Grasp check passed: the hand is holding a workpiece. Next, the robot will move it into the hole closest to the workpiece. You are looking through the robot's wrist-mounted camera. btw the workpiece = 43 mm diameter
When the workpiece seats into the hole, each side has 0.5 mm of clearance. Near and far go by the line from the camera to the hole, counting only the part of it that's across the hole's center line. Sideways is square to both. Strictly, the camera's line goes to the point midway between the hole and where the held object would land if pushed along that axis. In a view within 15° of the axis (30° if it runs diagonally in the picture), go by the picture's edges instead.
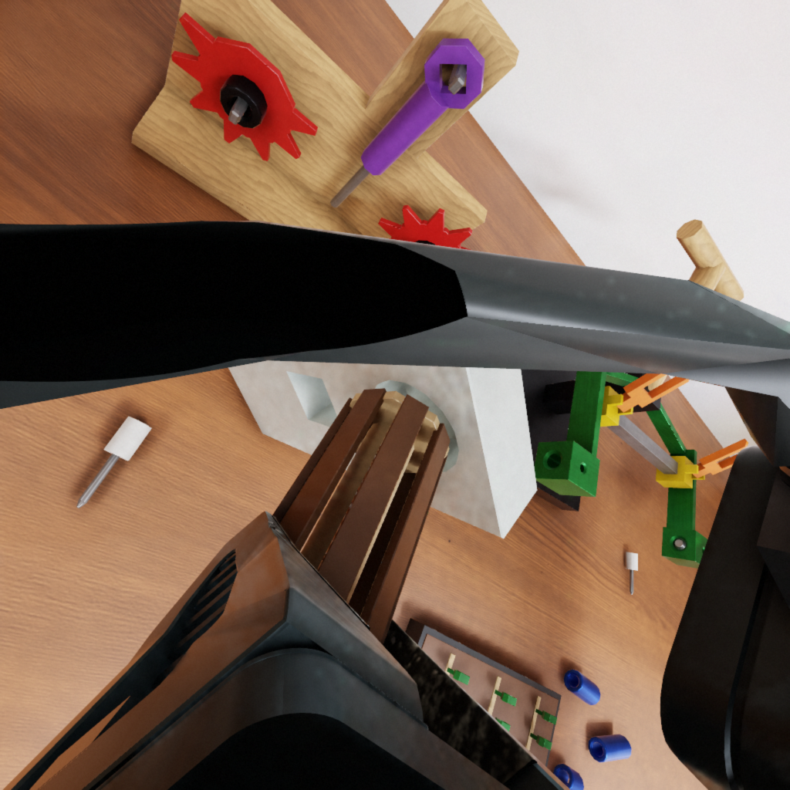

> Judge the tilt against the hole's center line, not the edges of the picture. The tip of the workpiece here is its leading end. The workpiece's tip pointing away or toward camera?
away

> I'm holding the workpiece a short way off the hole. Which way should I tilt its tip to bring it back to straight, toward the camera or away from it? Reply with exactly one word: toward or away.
toward

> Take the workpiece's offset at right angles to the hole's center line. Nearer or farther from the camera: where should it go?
farther

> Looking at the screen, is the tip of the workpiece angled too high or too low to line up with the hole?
Too high

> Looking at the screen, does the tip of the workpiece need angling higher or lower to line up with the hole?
Lower

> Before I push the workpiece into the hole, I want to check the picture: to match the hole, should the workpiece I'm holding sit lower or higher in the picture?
lower

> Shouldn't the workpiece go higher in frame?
No

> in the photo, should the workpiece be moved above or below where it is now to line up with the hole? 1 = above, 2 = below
2
